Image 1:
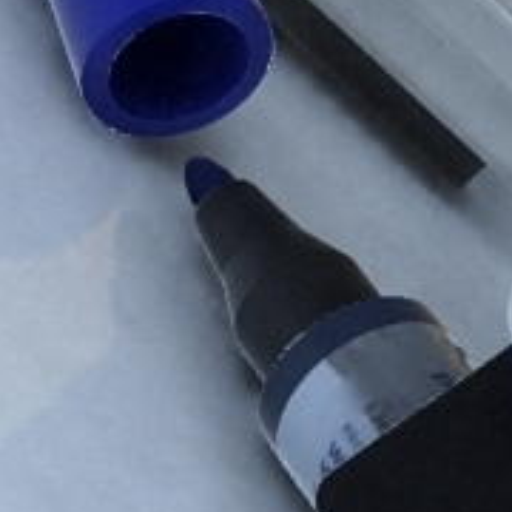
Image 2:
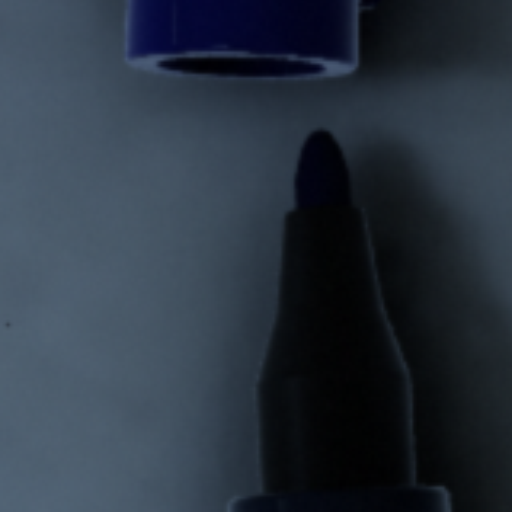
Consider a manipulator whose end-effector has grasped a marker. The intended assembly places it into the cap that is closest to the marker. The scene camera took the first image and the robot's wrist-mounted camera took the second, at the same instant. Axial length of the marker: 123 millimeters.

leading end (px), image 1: [191, 161]
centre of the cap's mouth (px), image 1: [179, 67]
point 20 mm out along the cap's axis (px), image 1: [242, 219]
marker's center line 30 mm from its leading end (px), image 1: [346, 371]
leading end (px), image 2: [319, 129]
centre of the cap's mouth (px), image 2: [241, 66]
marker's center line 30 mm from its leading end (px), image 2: [337, 490]
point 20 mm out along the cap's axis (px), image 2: [234, 320]
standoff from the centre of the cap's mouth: 4.2 mm
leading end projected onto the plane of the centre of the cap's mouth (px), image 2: [321, 76]
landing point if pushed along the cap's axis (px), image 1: [178, 129]
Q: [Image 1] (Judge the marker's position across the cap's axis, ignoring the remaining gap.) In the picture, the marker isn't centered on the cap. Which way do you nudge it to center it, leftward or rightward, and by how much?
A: Rightward, 2.3 mm
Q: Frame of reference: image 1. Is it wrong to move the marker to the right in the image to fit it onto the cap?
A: No
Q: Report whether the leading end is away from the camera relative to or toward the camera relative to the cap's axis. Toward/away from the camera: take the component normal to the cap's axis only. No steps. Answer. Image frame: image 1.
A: away
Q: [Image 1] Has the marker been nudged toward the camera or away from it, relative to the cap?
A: Away from it
